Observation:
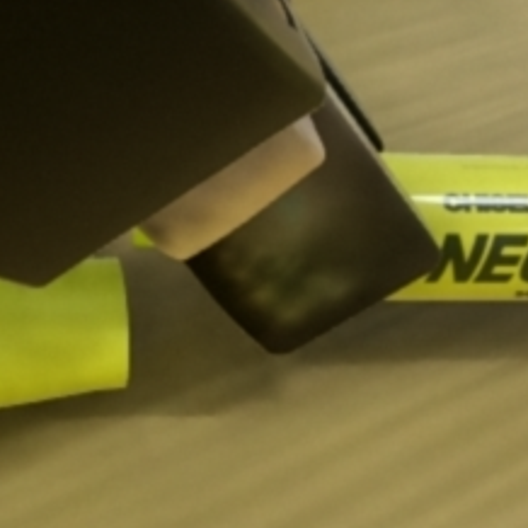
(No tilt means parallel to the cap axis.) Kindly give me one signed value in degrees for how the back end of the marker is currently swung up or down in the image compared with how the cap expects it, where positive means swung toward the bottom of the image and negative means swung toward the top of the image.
+3°
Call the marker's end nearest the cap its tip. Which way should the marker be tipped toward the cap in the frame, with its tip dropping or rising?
dropping
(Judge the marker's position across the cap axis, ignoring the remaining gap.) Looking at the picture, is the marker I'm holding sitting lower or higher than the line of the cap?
higher
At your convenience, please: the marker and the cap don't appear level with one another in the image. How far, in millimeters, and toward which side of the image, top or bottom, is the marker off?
Toward the top, 10.5 mm
